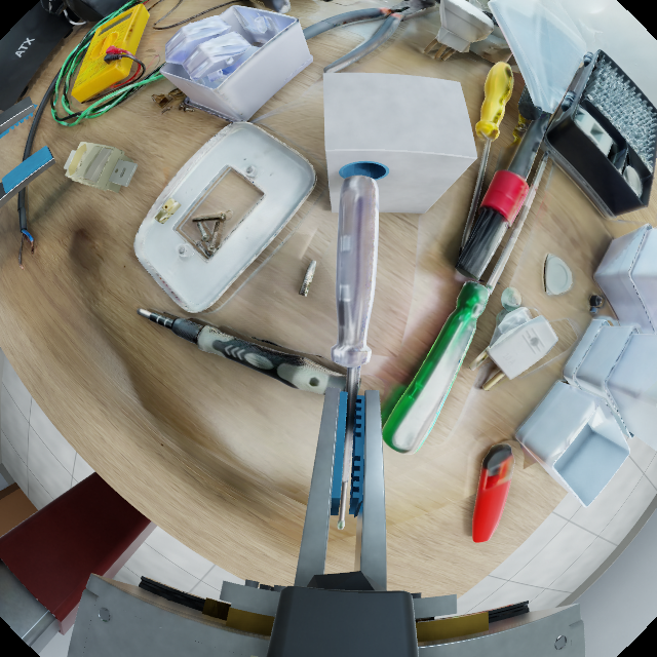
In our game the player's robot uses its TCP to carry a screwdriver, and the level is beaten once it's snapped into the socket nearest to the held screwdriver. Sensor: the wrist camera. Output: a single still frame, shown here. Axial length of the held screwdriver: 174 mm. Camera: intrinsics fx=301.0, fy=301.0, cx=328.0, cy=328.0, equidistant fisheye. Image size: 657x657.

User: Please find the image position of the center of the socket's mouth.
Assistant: (364, 172)
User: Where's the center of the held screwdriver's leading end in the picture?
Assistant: (359, 179)
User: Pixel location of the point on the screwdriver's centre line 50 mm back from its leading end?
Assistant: (355, 291)
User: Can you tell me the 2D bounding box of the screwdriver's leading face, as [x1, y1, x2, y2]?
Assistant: [343, 172, 376, 185]
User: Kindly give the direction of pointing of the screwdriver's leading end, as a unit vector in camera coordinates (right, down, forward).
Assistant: [0.05, -0.99, -0.09]
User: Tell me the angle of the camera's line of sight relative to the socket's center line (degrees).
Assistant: 65.1°
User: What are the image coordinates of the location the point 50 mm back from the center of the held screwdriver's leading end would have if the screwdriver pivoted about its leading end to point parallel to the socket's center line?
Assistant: (364, 291)
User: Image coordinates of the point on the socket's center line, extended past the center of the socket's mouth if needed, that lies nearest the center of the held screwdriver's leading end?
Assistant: (364, 179)
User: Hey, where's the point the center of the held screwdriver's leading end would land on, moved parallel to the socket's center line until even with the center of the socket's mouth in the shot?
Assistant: (359, 172)
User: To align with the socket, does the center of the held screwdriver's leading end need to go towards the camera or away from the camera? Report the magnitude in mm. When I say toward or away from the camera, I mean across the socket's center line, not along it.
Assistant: towards, 0.1 mm
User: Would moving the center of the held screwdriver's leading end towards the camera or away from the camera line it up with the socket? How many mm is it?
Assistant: towards, 0.1 mm
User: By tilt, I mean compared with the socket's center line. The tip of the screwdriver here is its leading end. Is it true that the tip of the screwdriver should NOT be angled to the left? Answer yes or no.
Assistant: no
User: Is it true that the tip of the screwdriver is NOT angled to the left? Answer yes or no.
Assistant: yes
